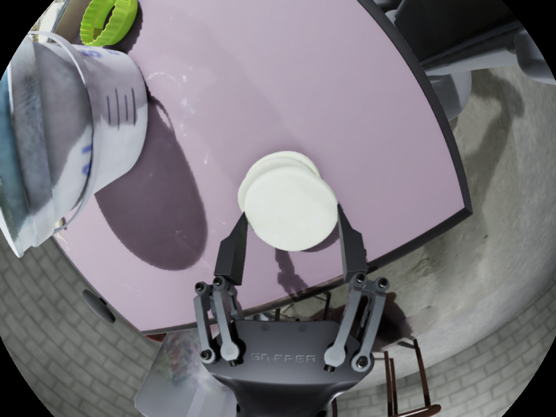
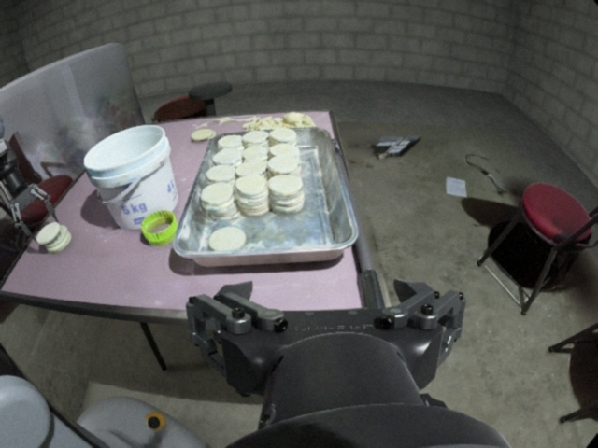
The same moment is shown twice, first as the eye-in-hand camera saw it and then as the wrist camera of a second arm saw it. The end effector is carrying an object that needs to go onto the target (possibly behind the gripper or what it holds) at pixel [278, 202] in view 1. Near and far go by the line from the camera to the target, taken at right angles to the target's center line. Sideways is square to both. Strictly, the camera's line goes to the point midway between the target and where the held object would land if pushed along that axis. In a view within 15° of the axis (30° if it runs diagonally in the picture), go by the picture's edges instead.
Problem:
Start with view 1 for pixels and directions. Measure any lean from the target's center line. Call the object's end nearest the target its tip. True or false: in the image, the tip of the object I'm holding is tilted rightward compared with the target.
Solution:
False

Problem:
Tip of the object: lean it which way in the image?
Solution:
Right

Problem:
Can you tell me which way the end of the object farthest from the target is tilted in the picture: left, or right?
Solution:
Right

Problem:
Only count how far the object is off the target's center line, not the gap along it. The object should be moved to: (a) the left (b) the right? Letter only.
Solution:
a

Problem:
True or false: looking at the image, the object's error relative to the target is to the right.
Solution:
True

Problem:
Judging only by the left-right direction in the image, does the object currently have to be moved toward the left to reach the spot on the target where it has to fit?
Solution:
Yes
